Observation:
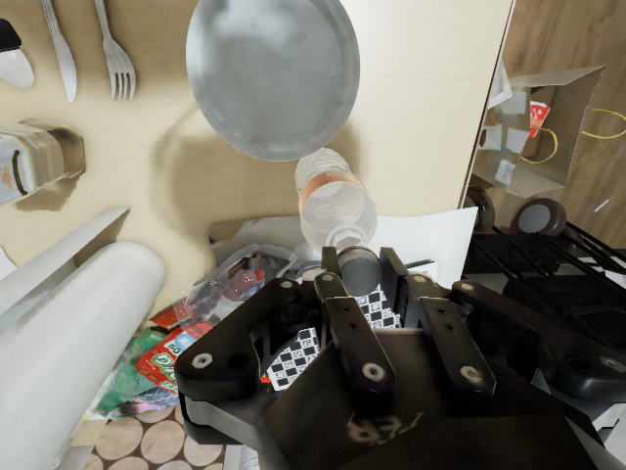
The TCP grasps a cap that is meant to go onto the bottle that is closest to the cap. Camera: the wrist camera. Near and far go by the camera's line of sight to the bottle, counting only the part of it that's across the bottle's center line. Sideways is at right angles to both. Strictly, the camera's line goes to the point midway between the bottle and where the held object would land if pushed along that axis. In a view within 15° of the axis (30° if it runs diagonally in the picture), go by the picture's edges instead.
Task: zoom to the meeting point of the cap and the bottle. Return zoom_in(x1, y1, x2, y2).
zoom_in(300, 210, 410, 320)
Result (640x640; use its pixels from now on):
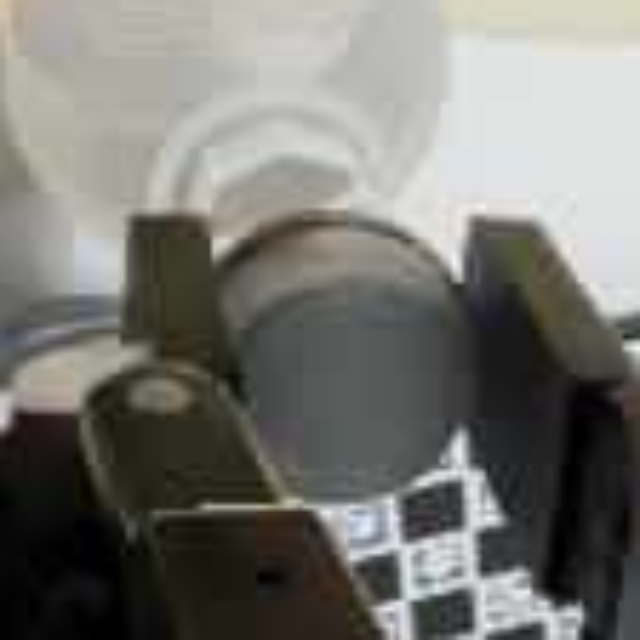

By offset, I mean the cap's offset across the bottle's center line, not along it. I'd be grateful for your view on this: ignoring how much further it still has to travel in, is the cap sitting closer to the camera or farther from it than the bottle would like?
closer

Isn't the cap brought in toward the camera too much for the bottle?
Yes

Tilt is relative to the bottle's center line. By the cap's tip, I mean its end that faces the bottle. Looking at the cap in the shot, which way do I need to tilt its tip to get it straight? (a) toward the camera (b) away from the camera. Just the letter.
a
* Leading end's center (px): (325, 343)
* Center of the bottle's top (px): (285, 232)

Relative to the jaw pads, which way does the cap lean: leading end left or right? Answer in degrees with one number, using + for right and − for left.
0
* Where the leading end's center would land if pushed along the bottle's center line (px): (270, 199)
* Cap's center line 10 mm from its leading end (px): (342, 387)
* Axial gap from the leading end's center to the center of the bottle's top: 31 mm
